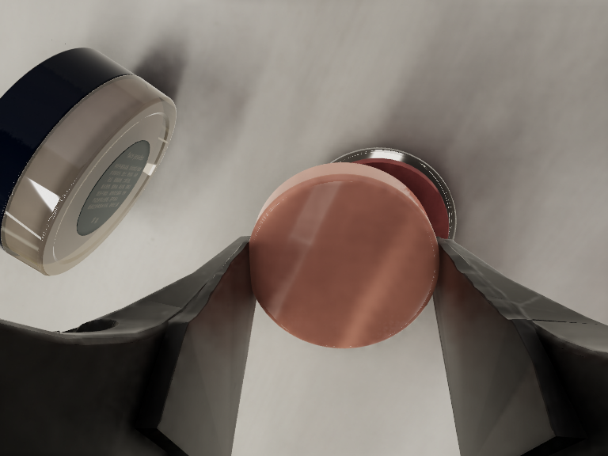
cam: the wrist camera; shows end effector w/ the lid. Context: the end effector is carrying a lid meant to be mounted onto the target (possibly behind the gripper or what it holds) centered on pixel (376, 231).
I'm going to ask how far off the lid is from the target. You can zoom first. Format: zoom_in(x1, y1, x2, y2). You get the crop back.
zoom_in(160, 30, 530, 400)
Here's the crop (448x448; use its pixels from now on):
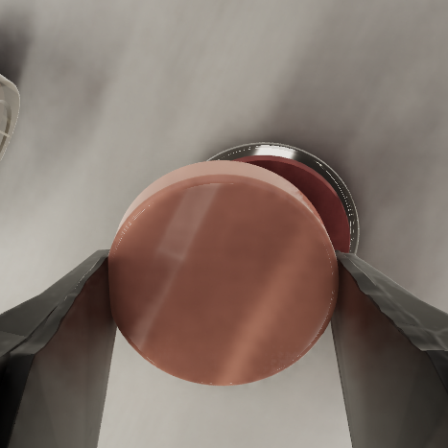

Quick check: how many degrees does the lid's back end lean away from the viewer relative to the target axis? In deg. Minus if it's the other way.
-1

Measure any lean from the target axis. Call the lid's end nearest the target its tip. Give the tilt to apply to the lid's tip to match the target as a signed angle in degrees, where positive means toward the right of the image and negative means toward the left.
+4°

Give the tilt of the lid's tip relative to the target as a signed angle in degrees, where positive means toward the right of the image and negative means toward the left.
-4°

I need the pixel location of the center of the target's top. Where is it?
(261,243)

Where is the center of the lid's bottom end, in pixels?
(220,266)

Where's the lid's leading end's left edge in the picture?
(112,260)

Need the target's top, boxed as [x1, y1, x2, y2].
[176, 159, 350, 319]

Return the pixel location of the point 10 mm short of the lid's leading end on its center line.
(220,283)

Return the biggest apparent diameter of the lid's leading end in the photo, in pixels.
218 px

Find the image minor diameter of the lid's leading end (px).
199 px

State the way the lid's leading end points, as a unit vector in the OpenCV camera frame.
[0.07, -0.36, 0.93]

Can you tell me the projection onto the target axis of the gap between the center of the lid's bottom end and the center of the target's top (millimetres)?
17 mm

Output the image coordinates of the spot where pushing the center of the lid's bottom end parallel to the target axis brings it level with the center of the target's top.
(224,241)

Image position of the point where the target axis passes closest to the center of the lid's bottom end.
(261,269)
